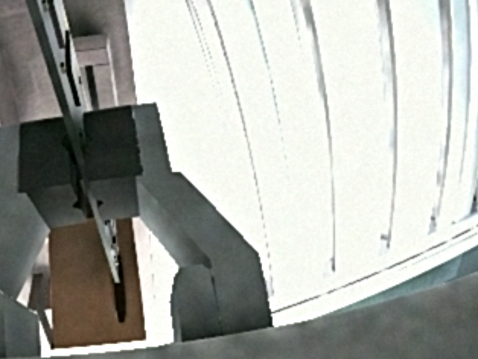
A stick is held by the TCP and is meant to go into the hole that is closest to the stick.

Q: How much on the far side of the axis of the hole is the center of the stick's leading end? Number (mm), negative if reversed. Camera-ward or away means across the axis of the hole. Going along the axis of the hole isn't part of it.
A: 12.1
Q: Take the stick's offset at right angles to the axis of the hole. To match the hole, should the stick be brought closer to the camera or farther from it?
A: Closer
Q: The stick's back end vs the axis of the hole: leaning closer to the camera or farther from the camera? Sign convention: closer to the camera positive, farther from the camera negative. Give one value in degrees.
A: -4.8
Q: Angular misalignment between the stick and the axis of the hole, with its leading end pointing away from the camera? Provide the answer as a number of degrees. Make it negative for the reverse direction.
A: -4.8
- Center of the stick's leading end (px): (113, 242)
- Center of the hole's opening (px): (116, 277)
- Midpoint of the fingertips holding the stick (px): (80, 125)
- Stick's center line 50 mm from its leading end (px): (89, 156)
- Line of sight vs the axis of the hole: 16.0°
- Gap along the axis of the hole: 2.7 mm
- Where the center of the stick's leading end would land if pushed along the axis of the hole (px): (114, 244)
